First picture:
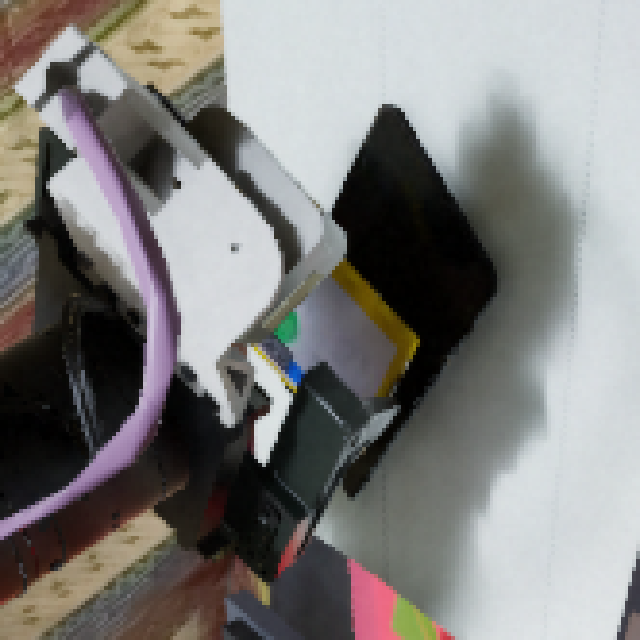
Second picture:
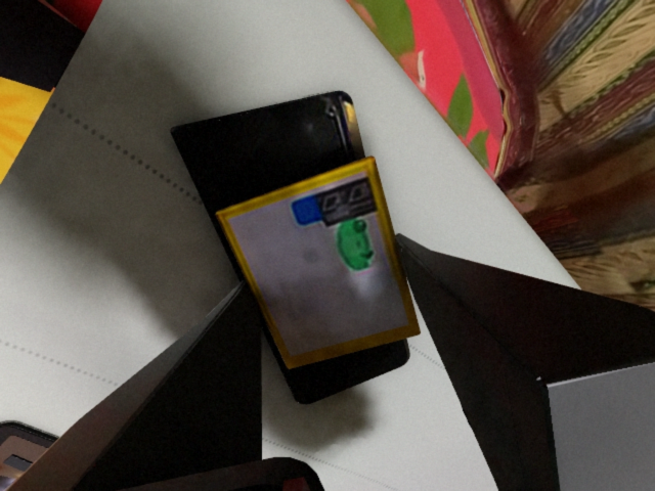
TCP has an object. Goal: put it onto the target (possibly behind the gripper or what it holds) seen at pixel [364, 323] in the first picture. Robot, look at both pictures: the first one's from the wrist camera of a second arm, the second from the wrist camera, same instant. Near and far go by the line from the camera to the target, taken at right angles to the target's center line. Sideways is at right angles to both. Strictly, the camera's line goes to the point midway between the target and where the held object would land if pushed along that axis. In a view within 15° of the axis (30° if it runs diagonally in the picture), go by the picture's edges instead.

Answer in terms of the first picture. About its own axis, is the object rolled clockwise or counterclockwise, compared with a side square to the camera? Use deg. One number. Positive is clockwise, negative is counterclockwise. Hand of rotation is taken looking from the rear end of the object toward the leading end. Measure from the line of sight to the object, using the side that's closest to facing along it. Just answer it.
-19
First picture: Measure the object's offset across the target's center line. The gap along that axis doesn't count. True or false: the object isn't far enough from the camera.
False
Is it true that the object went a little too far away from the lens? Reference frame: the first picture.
Yes
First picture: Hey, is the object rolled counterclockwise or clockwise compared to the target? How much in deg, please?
Counterclockwise, 2 degrees
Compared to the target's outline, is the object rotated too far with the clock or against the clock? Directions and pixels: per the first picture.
against
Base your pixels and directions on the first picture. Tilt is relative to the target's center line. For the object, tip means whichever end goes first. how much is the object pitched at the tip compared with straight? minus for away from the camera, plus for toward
-2°
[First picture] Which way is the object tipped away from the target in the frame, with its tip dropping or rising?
rising
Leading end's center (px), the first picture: (329, 334)
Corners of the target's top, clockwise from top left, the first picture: (383, 92), (498, 285), (350, 503), (260, 353)
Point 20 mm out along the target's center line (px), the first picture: (319, 336)
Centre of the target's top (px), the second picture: (319, 273)
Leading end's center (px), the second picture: (325, 273)
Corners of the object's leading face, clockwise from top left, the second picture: (217, 209), (372, 154), (420, 330), (288, 363)
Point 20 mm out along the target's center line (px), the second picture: (327, 292)
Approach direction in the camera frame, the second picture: [-0.20, -0.30, 0.93]
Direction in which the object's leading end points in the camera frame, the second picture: [0.03, -0.31, 0.95]
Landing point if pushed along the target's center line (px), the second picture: (320, 262)
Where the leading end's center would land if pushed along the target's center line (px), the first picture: (357, 326)
